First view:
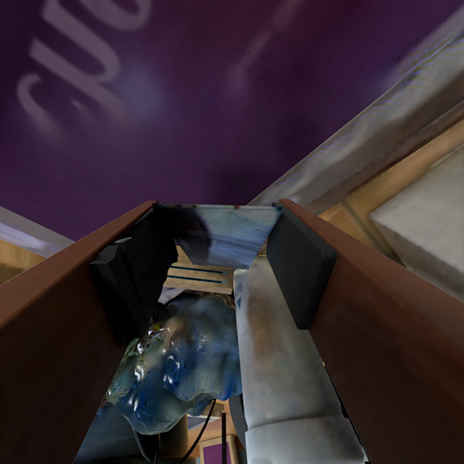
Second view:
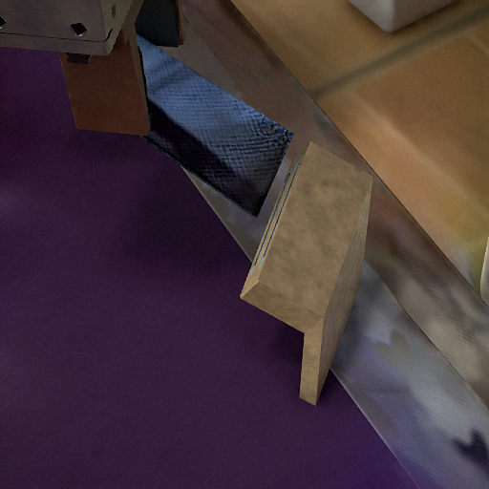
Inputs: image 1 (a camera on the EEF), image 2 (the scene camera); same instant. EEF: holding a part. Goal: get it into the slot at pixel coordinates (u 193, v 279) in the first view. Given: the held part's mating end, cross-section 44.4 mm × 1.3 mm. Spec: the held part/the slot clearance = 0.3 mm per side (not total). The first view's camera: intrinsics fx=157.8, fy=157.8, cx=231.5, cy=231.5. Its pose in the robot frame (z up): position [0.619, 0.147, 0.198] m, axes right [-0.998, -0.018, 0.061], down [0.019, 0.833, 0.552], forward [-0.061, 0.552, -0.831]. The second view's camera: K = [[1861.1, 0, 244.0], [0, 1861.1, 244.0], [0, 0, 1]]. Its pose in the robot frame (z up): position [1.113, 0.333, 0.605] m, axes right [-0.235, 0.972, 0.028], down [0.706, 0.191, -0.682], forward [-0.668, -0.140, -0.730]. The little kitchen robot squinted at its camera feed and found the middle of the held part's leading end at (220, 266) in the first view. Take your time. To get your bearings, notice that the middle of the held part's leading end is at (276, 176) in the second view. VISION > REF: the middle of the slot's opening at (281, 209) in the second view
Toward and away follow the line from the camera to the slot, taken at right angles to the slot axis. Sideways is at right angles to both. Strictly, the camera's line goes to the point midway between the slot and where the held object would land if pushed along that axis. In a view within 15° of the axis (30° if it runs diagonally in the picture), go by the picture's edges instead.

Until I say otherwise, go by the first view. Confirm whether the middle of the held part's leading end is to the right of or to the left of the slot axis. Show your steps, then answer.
Leading end at (220, 266), slot at (193, 279)
Gap along the axis ≈ 3.4 mm
Pushed straight in, it lands at (221, 268)
Its miss has a component of 30.0 px to the right
Scale that way ≈ 1.28 px/mm
Offset = 30.0 / 1.28 = 23.4 mm
Answer: Right

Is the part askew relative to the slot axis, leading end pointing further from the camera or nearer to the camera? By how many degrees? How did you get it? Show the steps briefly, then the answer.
If it were straight, the part would be seen about 17° from end-on
It's seen about 12° from end-on
Its tail end leans 17 - 12 = 5° nearer to the camera, so its leading end points further from the camera
Answer: Further, 5°

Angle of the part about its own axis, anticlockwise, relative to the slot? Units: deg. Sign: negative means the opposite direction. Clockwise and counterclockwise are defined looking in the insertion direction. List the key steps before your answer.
Across its leading end, its midline runs from (193, 264) to (248, 269)
Matched to the slot, that would run from (193, 263) to (248, 270)
So it's rolled about 2° anticlockwise
Answer: 2

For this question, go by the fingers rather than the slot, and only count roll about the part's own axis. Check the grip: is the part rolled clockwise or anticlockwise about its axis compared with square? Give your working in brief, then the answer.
Across its leading end, its midline runs from (193, 264) to (248, 269)
Square in the fingers, that would run from (193, 267) to (248, 265)
So it's rolled about 7° clockwise
Answer: Clockwise

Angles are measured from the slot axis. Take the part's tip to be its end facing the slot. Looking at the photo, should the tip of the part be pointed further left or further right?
It should be pointed further left.
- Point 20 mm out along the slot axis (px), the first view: (188, 271)
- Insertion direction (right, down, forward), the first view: [-0.04, 0.50, 0.87]
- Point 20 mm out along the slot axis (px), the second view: (234, 183)
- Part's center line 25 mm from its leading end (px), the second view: (223, 140)
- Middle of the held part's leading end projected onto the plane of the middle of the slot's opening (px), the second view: (284, 180)

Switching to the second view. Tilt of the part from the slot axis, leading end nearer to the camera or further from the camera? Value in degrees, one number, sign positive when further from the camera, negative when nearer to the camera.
4

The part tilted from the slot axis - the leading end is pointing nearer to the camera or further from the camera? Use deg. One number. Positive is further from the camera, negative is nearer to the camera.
4
